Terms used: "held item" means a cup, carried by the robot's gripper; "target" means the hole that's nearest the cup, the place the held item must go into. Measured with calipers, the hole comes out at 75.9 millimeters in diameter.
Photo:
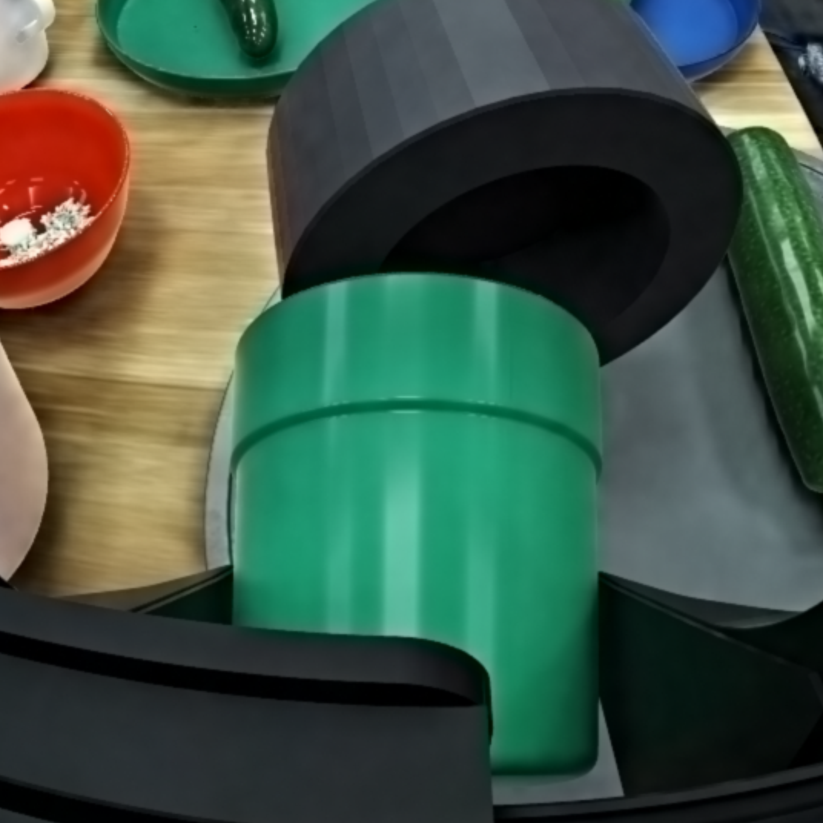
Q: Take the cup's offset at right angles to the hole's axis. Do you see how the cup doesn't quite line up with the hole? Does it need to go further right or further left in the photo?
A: It needs to go further right.

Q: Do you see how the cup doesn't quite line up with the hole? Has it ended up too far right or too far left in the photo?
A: It's ended up too far left.

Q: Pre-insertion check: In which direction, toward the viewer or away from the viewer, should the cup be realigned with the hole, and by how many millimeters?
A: Away from the viewer, 16.9 mm

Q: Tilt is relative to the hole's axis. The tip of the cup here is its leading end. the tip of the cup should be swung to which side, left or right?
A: left
